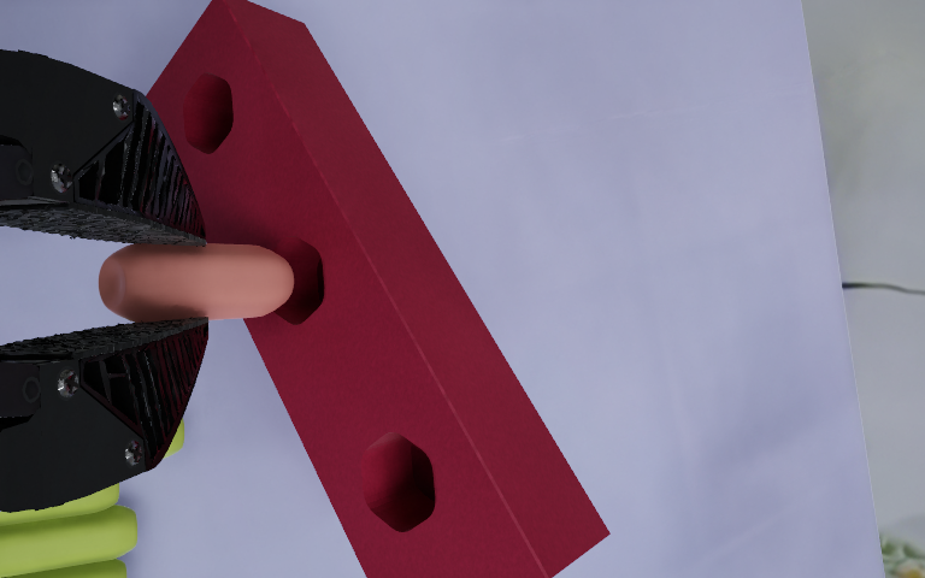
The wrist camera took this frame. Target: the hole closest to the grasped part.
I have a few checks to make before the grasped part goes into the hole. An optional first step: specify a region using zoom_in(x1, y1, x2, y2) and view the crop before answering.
zoom_in(10, 70, 350, 410)
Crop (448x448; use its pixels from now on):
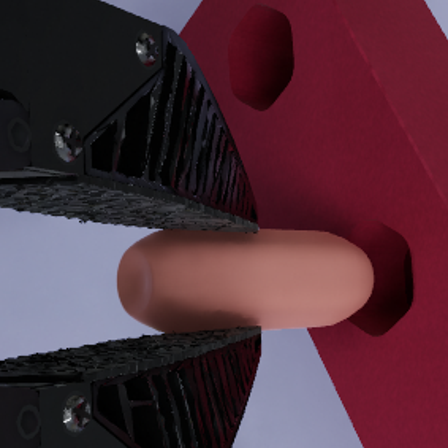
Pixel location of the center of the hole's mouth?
[372, 277]
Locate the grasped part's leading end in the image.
[354, 278]
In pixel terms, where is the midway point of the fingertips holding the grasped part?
[238, 279]
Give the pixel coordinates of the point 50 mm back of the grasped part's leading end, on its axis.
[146, 281]
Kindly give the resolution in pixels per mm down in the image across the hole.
4.4
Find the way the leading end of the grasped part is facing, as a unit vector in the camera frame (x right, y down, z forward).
[0.57, -0.02, 0.82]
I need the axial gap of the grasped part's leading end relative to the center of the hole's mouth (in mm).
2 mm
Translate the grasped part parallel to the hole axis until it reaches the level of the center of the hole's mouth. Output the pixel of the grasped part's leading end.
[360, 278]
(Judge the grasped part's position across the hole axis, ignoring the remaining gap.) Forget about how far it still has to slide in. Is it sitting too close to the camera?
No
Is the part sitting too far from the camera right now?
Yes
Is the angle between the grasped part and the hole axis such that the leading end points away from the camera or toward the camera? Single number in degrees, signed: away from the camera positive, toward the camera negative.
-1
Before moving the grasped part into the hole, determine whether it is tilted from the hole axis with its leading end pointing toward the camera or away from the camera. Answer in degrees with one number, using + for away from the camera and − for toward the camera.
-1
